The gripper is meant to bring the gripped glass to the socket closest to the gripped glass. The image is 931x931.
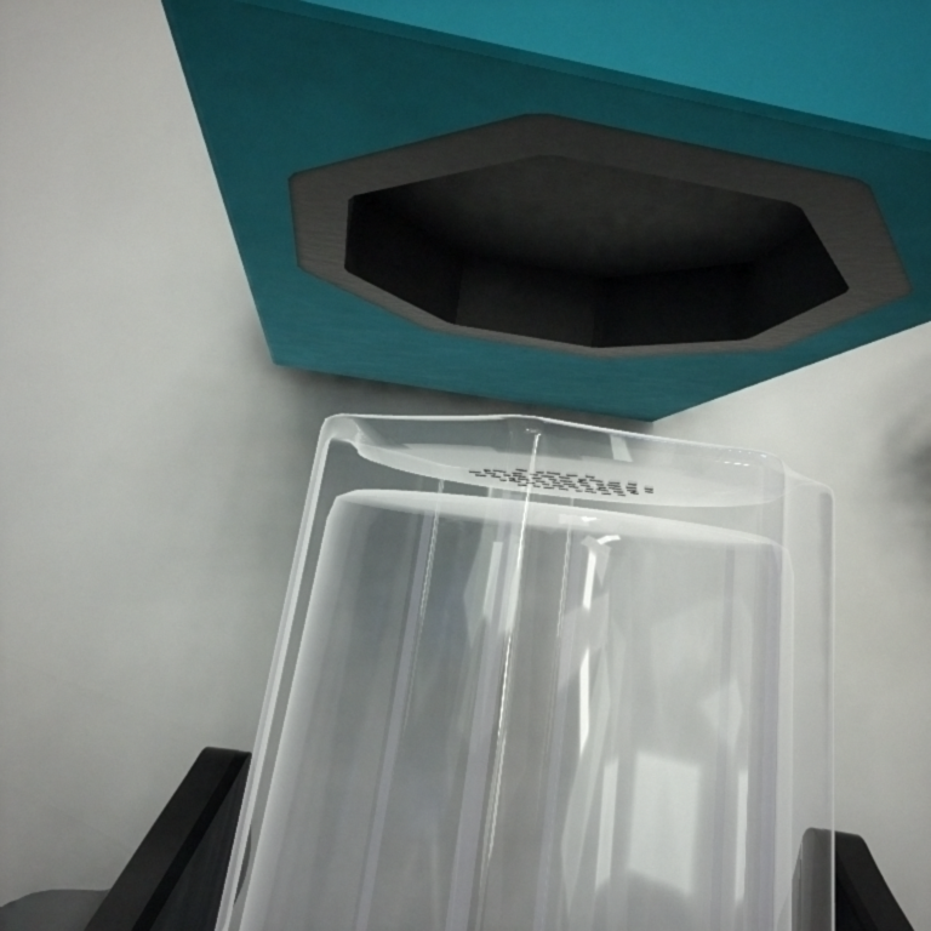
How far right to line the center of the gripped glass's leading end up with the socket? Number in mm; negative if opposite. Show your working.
Leading end at (562, 460), socket at (579, 279)
Gap along the axis ≈ 28.5 mm
Pushed straight in, it lands at (584, 262)
Its miss has a component of 3.0 px right
Scale that way ≈ 6.9 px/mm
Offset = 3.0 / 6.9 = 0.4 mm
So: -0.4
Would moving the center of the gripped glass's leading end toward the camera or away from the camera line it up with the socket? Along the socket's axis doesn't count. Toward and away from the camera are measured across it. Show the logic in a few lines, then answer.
Leading end at (562, 460), socket at (579, 279)
Gap along the axis ≈ 28.5 mm
Pushed straight in, it lands at (584, 262)
Its miss has a component of 17.6 px toward the camera
Scale that way ≈ 2.45 px/mm
Offset = 17.6 / 2.45 = 7.2 mm
So: Away
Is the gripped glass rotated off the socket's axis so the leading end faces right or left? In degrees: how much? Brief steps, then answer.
Leading end at (562, 460)
50 mm back along its center line: (520, 835)
If it were straight, that would be at (521, 836)
The difference has a component of 0.6 px left
At about 7.67 px/mm, that's 0.6 / 7.67 = 0.1 mm
Its back end leans asin(0.1 / 50) = 0° that way
So: 0 degrees
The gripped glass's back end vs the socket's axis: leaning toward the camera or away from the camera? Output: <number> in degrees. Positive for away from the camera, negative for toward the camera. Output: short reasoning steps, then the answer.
If it were straight, the gripped glass would be seen about 83° from end-on
It's seen about 83° from end-on
Its back end leans 83 - 83 = 0°
So: 0
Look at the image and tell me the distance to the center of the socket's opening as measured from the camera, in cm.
12.8 cm
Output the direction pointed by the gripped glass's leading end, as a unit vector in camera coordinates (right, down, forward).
[0.12, -0.99, 0.10]
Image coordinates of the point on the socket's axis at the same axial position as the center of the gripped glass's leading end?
(558, 466)
